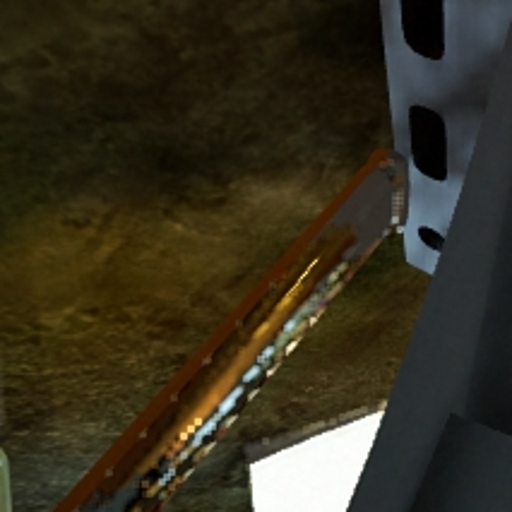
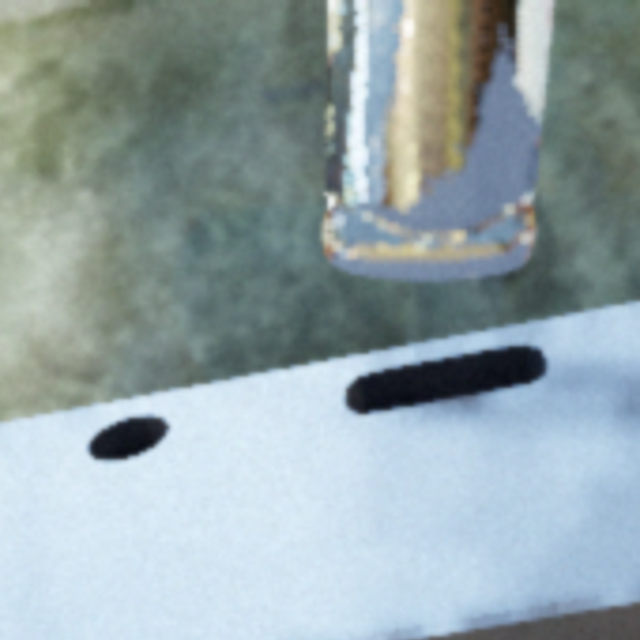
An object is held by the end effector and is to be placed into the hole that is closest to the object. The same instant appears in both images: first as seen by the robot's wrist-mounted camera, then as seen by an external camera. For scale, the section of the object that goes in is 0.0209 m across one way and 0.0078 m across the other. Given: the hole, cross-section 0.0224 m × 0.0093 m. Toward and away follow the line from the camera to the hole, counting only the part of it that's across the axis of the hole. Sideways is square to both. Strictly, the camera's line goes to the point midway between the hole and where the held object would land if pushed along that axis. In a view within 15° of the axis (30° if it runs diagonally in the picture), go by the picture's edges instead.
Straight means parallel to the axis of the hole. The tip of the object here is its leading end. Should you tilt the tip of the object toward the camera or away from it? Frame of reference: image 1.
toward
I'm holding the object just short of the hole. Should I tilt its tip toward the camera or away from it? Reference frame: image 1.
Toward the camera.
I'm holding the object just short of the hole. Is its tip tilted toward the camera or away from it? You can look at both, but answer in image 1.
Away from the camera.
